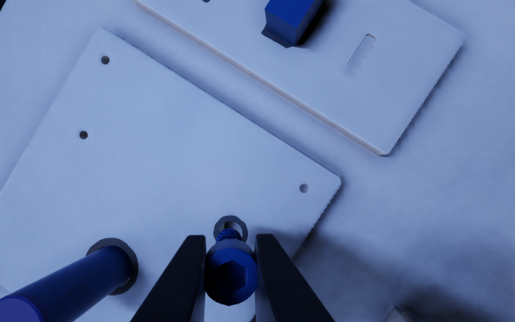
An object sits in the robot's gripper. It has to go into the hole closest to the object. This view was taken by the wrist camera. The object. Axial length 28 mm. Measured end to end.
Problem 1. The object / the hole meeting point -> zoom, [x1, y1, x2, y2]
[150, 160, 280, 290]
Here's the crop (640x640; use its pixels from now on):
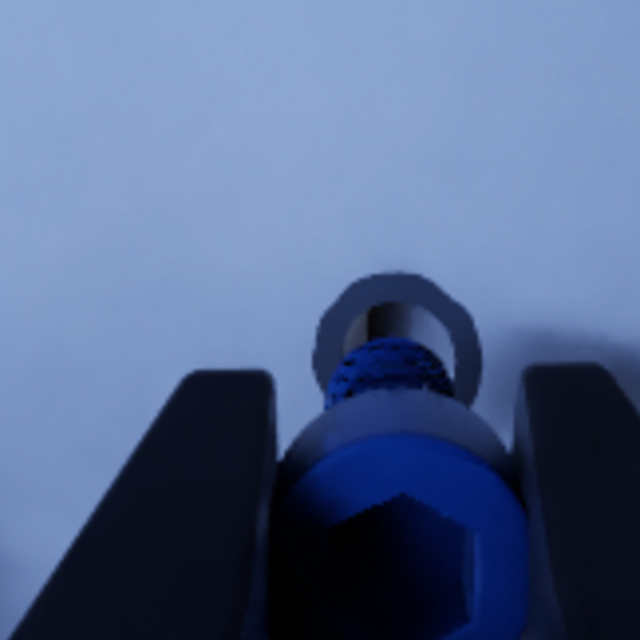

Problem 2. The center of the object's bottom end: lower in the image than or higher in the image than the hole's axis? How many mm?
2 mm higher

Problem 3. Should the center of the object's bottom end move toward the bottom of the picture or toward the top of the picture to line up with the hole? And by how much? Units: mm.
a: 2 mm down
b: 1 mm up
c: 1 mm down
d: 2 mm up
a

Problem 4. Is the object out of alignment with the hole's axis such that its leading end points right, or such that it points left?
Left

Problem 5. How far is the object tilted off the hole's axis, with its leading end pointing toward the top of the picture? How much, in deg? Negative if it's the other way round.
0
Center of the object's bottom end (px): (390, 398)
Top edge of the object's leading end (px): (389, 334)
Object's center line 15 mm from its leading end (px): (393, 477)
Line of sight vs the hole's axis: 18°
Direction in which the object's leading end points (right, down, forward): [-0.11, -0.01, 0.99]
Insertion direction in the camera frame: [0.09, -0.01, 1.00]
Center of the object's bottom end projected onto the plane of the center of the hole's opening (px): (433, 331)
